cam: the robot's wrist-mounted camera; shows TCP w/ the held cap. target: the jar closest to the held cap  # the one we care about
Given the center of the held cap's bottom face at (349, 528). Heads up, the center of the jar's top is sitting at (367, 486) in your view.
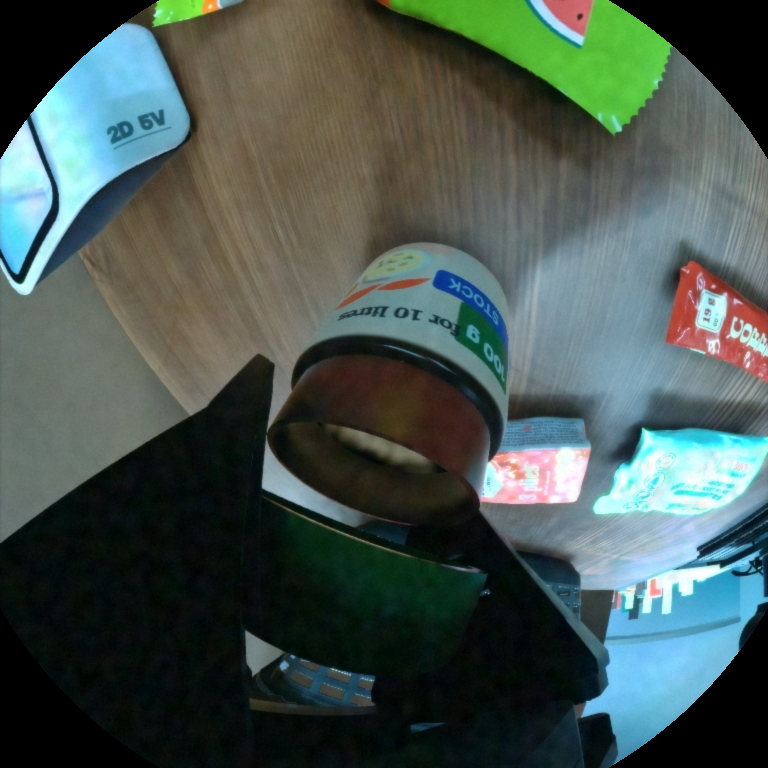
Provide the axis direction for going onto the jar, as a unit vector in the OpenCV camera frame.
[0.31, -0.72, 0.62]

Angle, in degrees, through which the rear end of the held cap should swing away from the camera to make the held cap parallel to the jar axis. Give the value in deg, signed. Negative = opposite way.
-13

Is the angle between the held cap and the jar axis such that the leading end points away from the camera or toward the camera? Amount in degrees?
13 degrees toward

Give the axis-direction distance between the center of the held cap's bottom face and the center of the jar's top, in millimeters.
13.0

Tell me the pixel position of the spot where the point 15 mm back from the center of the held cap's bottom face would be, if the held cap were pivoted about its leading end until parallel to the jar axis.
(326, 585)

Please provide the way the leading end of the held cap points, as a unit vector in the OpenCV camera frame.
[0.34, -0.83, 0.43]

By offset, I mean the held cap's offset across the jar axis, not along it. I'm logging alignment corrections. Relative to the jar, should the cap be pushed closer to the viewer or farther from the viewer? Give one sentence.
It should be pushed farther from the viewer.

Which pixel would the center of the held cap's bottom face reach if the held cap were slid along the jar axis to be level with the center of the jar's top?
(367, 482)
